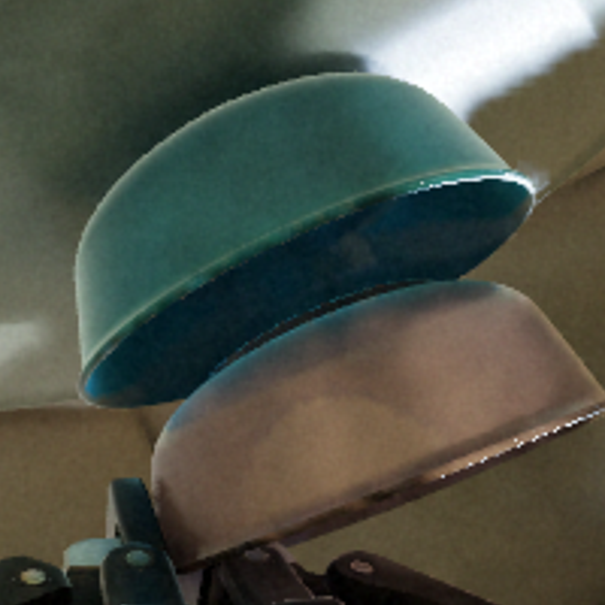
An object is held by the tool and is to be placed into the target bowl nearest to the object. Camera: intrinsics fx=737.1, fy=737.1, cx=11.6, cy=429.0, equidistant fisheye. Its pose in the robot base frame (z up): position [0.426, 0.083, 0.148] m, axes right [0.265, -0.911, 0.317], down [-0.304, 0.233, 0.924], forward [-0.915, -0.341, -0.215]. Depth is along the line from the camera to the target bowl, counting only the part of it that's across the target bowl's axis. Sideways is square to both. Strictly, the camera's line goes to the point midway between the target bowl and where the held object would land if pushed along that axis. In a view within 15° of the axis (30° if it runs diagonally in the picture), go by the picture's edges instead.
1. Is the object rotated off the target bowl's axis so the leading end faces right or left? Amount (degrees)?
right, 0.8 degrees
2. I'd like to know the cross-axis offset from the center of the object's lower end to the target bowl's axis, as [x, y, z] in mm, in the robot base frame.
[6.5, 5.7, 0.0]
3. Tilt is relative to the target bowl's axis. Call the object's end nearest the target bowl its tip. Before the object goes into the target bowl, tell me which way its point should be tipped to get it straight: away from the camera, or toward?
Toward
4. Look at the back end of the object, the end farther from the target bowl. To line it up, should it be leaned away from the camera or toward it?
Away
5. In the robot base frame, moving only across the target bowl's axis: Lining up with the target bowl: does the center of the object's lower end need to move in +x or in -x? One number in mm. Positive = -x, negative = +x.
-7
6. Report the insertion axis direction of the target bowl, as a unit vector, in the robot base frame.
[0.00, 0.00, -1.00]
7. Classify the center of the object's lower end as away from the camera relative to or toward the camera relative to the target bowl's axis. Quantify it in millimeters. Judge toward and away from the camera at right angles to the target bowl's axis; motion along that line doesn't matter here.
Hard to tell from this view: somewhere between 4 mm away and 18 mm away. I'd look again from closer, or from another side.
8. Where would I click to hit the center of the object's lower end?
[327, 345]
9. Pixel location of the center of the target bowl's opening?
[315, 310]
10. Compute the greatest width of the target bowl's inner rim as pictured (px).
482 px
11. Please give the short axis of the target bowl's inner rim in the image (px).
116 px
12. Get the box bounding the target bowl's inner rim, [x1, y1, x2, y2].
[87, 178, 527, 407]
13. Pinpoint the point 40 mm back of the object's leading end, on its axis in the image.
[388, 503]
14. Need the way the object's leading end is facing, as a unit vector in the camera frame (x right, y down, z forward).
[-0.27, -0.92, 0.28]
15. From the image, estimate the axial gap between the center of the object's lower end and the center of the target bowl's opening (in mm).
7 mm
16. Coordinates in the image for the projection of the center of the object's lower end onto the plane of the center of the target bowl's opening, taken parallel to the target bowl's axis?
[315, 318]
